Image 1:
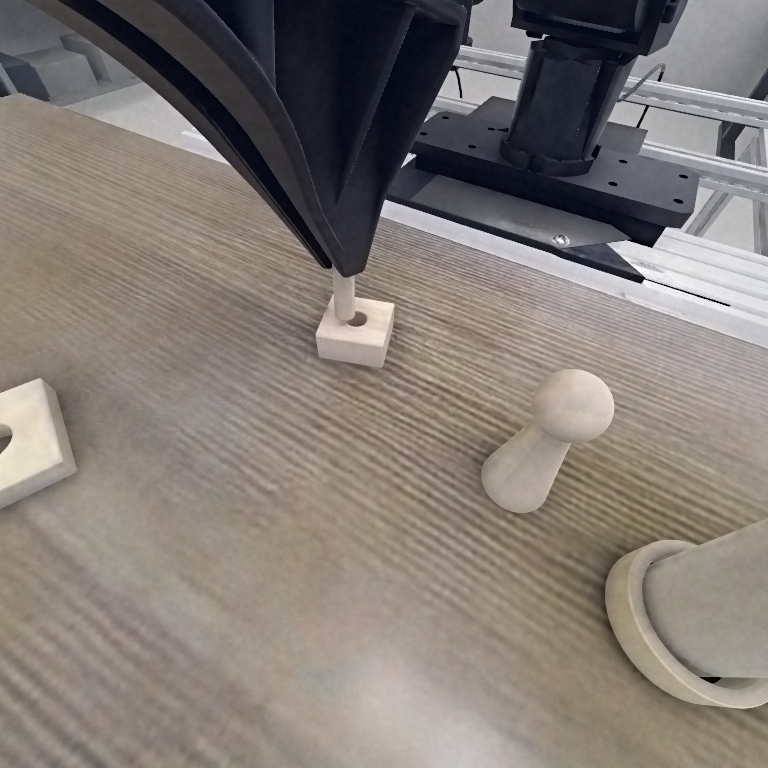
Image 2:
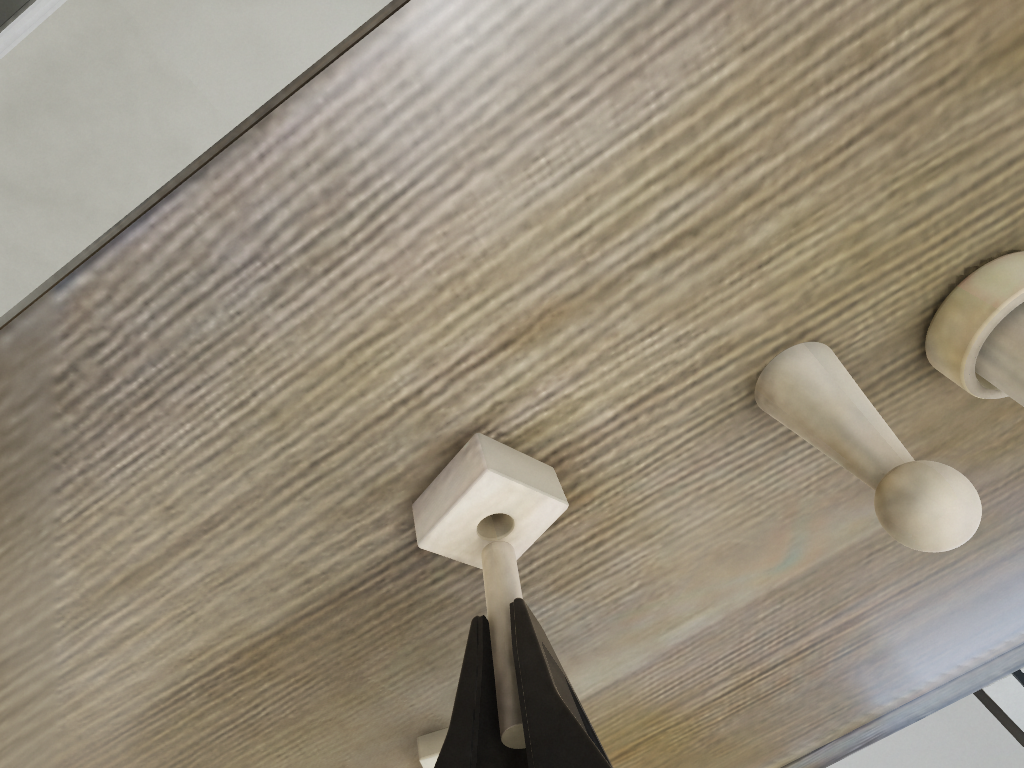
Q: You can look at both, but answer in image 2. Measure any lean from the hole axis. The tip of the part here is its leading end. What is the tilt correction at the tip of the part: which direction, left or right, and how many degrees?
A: Left, 5°
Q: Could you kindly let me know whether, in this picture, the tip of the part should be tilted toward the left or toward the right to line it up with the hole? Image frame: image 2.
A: The tip should be tilted toward the left.
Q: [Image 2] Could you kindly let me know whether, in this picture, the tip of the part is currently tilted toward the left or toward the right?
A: The tip is tilted toward the right.
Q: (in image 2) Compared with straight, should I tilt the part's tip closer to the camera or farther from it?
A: Closer to the camera.
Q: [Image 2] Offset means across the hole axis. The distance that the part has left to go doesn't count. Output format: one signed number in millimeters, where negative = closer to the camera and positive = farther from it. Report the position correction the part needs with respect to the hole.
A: -5.1
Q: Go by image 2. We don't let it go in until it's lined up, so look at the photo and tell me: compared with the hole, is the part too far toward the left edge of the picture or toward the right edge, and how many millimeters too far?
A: Toward the left edge, 1.2 mm
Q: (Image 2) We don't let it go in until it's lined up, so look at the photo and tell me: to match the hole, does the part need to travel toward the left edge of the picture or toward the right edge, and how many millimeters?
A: Toward the right edge, 1.2 mm
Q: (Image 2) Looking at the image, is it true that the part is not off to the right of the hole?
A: Yes
